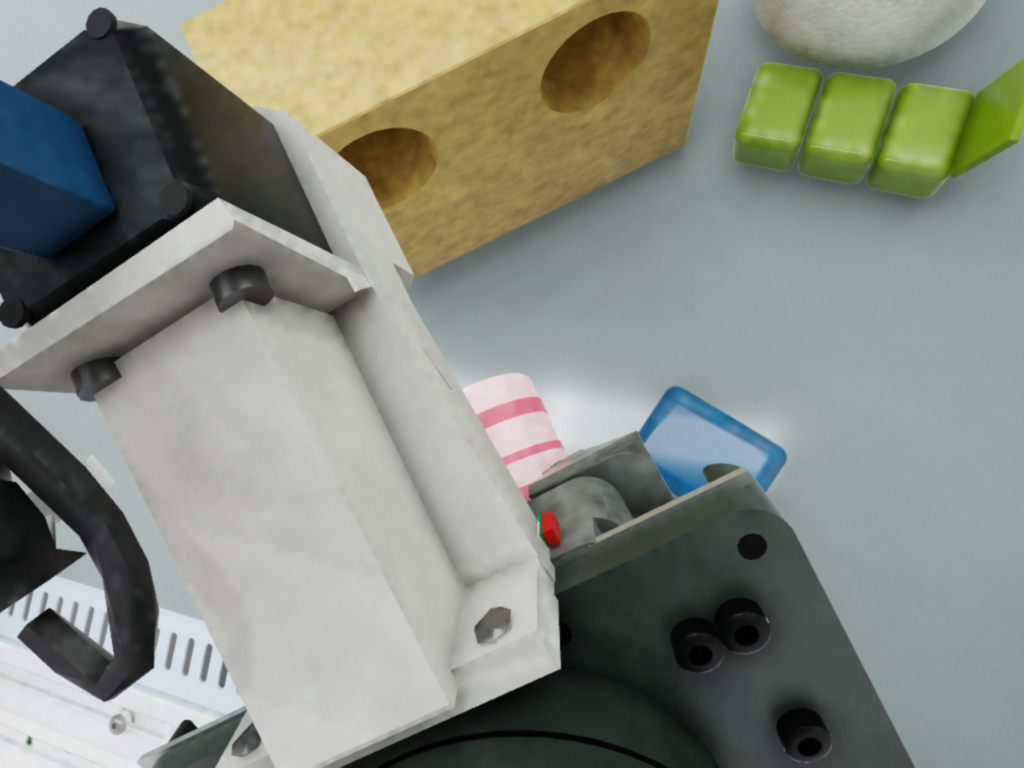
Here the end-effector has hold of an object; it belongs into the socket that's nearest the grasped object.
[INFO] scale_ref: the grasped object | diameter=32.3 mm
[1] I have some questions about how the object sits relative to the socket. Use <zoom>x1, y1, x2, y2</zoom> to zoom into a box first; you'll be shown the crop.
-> <zoom>150, 80, 640, 570</zoom>
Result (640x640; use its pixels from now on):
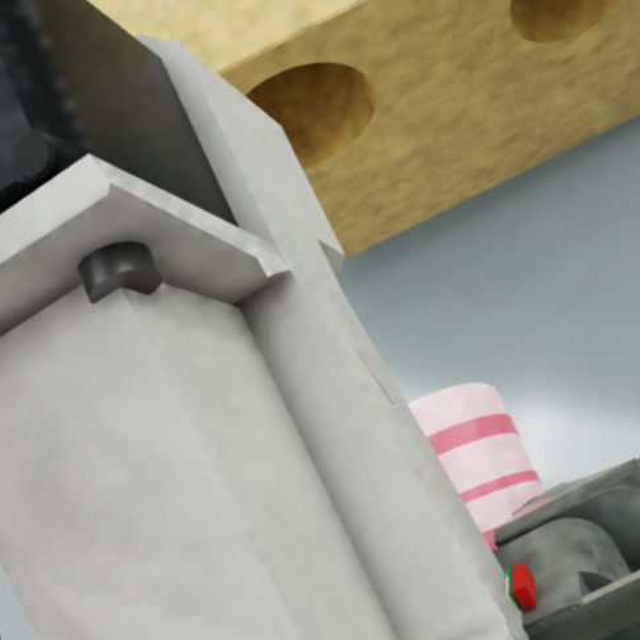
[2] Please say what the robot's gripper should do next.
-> It's lined up and straight, so push it straight in.
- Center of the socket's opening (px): (302, 121)
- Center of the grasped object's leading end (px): (428, 413)
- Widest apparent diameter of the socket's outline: 159 px
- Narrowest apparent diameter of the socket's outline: 98 px
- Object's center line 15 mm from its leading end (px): (455, 474)
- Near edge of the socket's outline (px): (280, 72)
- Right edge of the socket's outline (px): (375, 90)
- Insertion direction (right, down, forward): [-0.42, -0.88, 0.24]
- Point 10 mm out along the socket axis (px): (318, 154)
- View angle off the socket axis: 55°
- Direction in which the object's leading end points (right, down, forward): [-0.40, -0.88, 0.26]
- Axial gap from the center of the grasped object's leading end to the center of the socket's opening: 78.8 mm
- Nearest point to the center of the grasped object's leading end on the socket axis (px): (434, 408)
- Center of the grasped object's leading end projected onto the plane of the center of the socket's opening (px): (297, 128)
